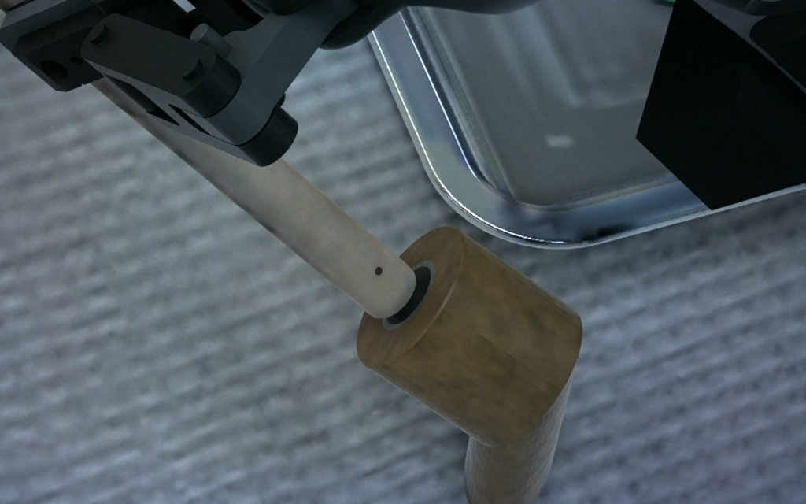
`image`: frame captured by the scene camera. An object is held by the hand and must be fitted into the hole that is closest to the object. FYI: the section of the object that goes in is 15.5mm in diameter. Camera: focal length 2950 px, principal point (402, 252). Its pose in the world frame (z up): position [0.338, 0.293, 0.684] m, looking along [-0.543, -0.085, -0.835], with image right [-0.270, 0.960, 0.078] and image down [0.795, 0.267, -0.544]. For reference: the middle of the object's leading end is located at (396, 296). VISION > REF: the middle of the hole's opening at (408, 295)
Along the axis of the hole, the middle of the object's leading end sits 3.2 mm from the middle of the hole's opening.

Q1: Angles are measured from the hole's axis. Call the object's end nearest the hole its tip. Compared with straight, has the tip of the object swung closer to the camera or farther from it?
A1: farther

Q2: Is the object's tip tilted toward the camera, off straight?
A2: No.

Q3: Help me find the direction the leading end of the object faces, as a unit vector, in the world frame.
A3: [0.00, 0.75, -0.67]

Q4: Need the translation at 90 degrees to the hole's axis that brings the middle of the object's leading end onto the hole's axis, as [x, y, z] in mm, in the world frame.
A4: [-2.5, -0.2, -0.2]

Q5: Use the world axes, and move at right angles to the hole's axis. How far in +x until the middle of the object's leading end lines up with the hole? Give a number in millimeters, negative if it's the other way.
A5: -2.5

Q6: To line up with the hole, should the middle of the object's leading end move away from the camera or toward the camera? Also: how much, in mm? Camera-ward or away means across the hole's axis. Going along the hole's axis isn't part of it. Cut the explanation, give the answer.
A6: 1.7 mm away

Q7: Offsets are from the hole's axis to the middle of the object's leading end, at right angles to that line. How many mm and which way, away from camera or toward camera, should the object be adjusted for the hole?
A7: 1.7 mm away from the camera.

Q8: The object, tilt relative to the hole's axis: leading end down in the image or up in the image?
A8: down

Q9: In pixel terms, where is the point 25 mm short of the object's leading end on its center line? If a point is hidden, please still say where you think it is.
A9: (329, 240)

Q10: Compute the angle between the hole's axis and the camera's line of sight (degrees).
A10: 67

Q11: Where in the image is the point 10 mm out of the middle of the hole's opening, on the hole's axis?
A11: (378, 274)

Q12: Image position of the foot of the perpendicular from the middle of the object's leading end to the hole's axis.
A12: (398, 289)

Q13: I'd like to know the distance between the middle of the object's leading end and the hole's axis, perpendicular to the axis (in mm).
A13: 2.5
